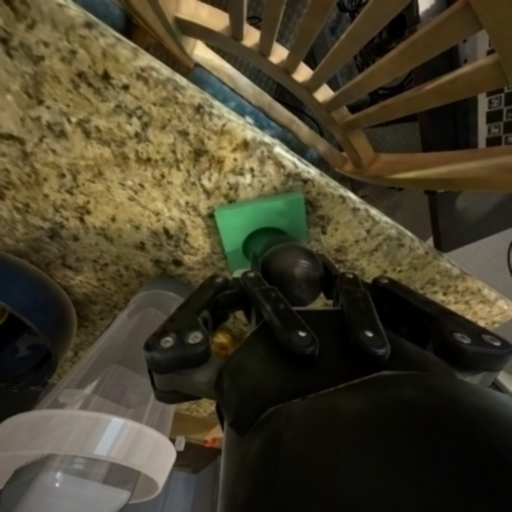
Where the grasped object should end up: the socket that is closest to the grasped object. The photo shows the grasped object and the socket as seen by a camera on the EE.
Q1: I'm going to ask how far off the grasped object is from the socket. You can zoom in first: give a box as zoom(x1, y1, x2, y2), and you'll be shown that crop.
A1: zoom(170, 150, 340, 320)
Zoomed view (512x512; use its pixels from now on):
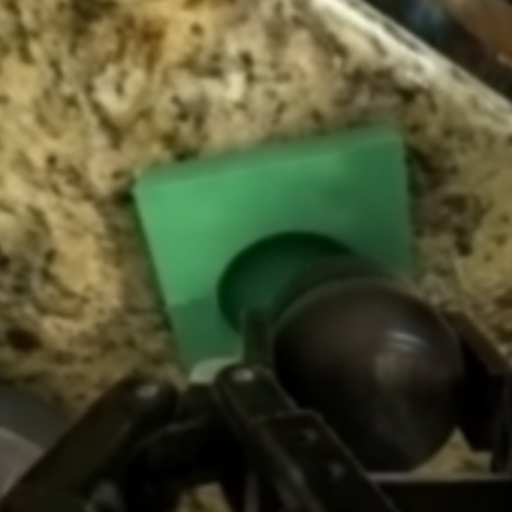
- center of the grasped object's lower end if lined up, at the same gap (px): (299, 341)
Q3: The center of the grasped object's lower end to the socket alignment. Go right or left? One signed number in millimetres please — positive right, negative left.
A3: -13.7
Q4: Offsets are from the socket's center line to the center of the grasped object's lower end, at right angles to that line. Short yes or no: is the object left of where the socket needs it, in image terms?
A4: No
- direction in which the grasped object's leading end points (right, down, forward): [-0.03, -0.48, 0.88]
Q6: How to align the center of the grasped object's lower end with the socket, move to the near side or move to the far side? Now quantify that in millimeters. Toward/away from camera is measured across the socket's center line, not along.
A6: far side, 1.4 mm
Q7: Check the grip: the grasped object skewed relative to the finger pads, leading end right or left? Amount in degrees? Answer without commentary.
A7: 0°
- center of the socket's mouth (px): (295, 308)
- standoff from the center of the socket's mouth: 20.7 mm
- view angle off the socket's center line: 29°
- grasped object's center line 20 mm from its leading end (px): (356, 366)
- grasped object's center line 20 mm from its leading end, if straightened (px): (355, 367)
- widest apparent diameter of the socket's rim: 163 px
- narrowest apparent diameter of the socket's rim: 144 px
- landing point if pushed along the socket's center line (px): (335, 296)
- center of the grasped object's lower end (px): (344, 328)
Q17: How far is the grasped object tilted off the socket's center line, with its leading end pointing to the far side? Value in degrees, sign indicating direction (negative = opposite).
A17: 1
